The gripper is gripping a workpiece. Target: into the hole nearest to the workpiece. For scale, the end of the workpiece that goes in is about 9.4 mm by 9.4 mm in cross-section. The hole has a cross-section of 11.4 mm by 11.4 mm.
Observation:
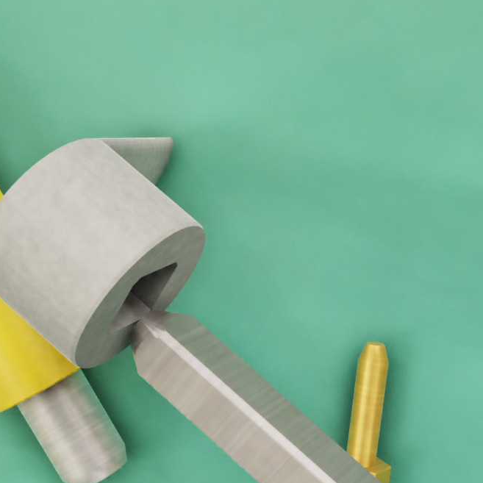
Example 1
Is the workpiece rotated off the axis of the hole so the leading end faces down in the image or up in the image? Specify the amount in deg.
0 degrees

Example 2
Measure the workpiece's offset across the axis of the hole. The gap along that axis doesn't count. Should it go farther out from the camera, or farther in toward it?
Farther in toward the camera, 8 mm.

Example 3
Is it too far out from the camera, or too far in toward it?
Too far out from the camera, 8 mm.

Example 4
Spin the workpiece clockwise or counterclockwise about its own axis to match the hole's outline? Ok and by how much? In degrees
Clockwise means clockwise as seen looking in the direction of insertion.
1 degree clockwise
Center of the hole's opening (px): [142, 298]
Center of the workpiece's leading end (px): [142, 324]
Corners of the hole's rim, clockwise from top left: [136, 279], [180, 259], [147, 315], [103, 337]
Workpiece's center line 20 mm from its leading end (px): [239, 411]
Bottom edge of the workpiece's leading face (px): [125, 343]
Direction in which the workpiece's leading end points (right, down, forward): [-0.75, -0.65, 0.15]

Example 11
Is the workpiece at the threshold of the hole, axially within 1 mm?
Yes
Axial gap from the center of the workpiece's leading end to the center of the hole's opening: 0 mm
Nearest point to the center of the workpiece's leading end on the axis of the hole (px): [144, 300]
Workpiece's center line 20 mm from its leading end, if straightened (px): [240, 410]
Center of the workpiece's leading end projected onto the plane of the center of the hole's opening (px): [140, 322]
